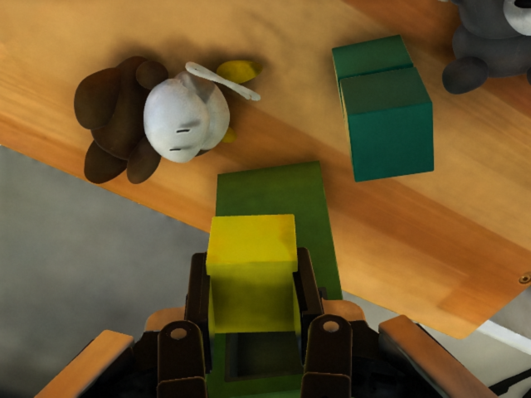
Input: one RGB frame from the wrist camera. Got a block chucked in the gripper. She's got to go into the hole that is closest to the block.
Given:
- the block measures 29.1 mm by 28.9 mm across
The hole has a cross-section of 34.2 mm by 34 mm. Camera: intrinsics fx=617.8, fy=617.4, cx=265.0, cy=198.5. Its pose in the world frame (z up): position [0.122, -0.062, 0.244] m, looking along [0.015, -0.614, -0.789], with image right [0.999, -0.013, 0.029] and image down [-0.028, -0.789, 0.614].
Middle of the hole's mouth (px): (278, 331)
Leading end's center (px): (256, 305)
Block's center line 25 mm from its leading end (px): (252, 247)
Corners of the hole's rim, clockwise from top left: (231, 301), (321, 290), (332, 366), (229, 377)
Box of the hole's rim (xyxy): [229, 290, 332, 377]
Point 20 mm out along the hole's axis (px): (270, 292)
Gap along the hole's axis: 5 mm
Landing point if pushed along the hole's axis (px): (258, 314)
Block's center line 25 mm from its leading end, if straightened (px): (244, 254)

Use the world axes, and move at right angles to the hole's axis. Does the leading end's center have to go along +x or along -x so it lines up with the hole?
+x

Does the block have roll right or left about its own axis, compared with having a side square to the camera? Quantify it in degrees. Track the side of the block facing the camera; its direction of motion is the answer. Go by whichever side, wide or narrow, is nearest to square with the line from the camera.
Left, 3 degrees

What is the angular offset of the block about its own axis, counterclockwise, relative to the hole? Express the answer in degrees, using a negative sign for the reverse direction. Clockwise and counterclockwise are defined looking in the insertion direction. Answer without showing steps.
-1

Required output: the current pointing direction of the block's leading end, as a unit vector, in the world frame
[0.02, -0.99, 0.14]

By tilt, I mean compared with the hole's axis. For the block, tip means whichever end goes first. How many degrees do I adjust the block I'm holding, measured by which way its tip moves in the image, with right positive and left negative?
8°

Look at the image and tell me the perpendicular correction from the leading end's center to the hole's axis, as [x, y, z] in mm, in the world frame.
[6.8, 0.9, 8.9]

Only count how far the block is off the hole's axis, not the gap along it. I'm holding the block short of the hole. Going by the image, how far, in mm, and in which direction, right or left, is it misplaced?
6 mm, left

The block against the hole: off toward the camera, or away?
away

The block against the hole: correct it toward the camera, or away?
toward the camera

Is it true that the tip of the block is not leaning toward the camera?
No

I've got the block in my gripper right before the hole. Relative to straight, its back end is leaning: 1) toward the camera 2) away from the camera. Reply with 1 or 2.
2
